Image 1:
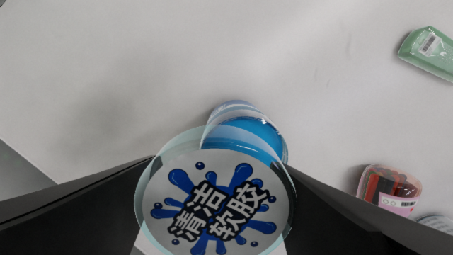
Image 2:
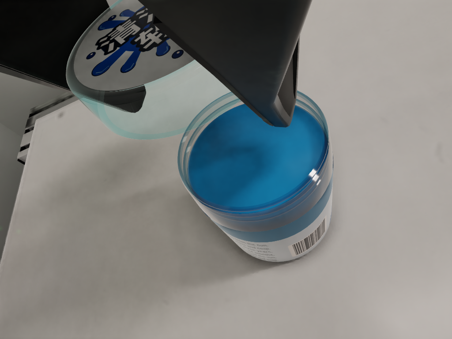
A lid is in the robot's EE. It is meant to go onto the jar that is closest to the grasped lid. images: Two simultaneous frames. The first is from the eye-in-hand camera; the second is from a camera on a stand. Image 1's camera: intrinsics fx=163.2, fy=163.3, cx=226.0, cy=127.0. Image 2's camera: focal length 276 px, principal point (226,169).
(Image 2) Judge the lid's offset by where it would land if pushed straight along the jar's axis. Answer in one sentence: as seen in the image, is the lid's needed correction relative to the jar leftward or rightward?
Its needed correction is rightward.
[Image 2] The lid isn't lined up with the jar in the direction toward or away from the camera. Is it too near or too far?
Too far
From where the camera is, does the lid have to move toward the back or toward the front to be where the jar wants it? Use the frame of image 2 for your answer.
front
